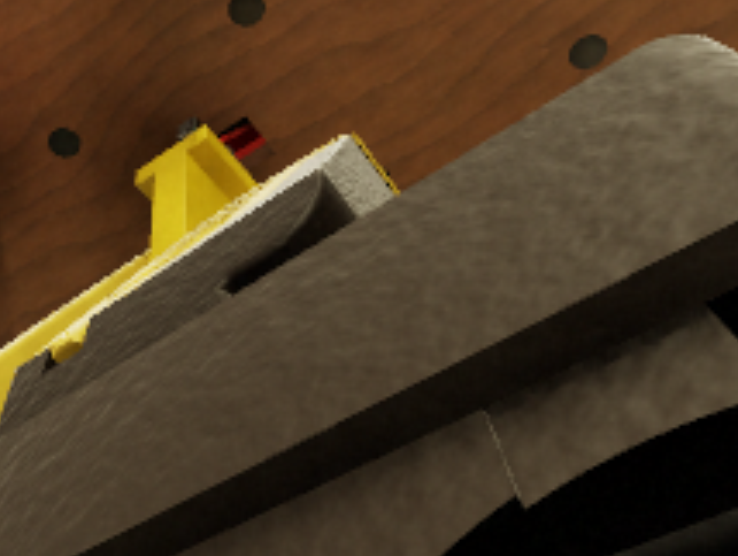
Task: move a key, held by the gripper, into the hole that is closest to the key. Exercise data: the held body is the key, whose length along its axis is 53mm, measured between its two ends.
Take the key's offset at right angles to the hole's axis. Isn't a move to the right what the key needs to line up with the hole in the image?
Yes
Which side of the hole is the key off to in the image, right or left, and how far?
Left, 1.1 mm
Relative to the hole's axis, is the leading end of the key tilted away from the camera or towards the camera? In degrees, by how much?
3° towards
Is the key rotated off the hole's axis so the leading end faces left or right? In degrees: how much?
1° left
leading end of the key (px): [213, 152]
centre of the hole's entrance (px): [219, 161]
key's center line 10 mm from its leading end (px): [214, 182]
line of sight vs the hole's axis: 29°
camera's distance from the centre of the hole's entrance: 14.2 cm
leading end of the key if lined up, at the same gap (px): [219, 164]
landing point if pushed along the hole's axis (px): [213, 149]
